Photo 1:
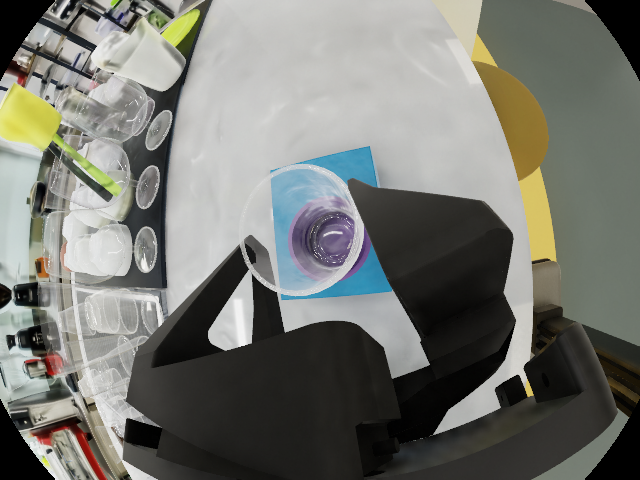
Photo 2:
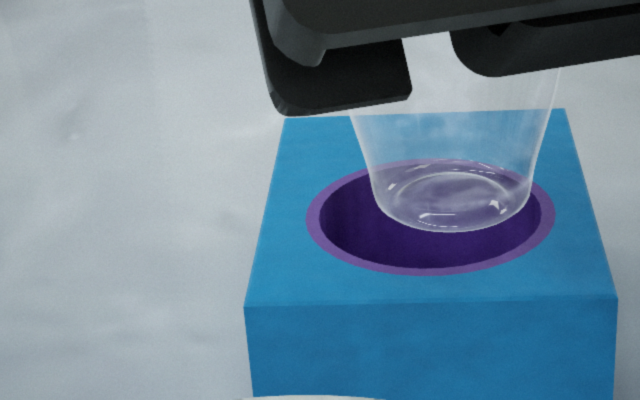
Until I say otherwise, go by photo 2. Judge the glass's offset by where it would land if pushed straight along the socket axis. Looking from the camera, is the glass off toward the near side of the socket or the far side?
Near side

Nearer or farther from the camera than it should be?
nearer

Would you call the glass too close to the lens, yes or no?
Yes

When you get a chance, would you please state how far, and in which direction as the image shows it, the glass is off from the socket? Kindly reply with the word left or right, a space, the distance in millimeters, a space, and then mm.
right 5 mm

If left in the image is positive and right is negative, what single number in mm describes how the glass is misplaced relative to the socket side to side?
-5 mm
